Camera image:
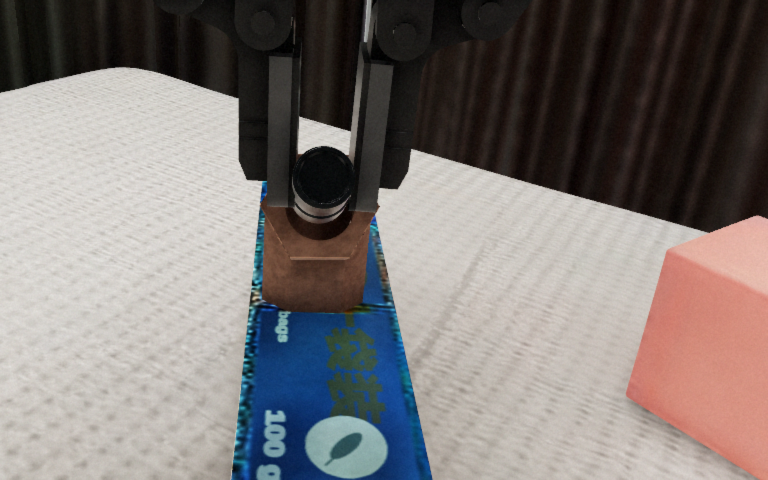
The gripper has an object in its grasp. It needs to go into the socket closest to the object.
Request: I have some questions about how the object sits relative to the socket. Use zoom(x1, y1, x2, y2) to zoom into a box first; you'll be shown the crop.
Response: zoom(230, 120, 370, 260)
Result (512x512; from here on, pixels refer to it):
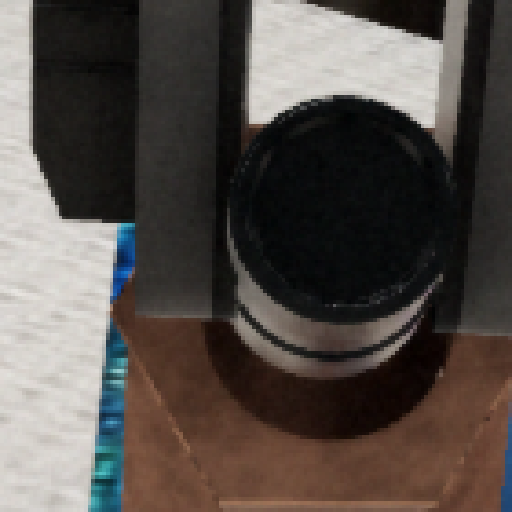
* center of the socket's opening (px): [329, 313]
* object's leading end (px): [324, 273]
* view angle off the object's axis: 5 degrees
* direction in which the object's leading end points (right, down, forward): [-0.11, 0.03, 0.99]
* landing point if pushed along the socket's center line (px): [323, 281]

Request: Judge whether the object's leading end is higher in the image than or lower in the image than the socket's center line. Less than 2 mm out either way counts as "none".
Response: higher

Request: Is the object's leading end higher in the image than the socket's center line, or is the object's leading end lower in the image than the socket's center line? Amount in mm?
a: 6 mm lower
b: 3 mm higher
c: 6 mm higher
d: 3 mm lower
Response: b

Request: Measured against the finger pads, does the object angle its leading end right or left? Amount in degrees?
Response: 0 degrees
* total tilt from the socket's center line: 1 degree
